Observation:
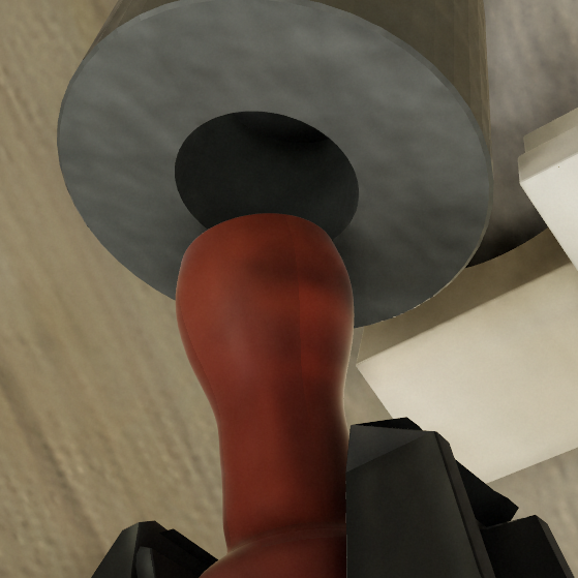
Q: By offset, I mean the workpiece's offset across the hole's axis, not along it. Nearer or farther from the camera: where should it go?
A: nearer
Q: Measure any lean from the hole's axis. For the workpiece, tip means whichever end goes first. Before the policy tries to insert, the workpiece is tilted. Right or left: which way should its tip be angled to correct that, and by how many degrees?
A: Right, 18 degrees
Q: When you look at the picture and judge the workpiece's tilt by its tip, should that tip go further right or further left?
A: The tip should go further right.
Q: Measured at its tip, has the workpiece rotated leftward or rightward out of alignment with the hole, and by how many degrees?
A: Leftward, 18°
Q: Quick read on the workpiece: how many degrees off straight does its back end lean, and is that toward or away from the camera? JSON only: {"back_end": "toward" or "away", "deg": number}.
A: {"back_end": "away", "deg": 5}
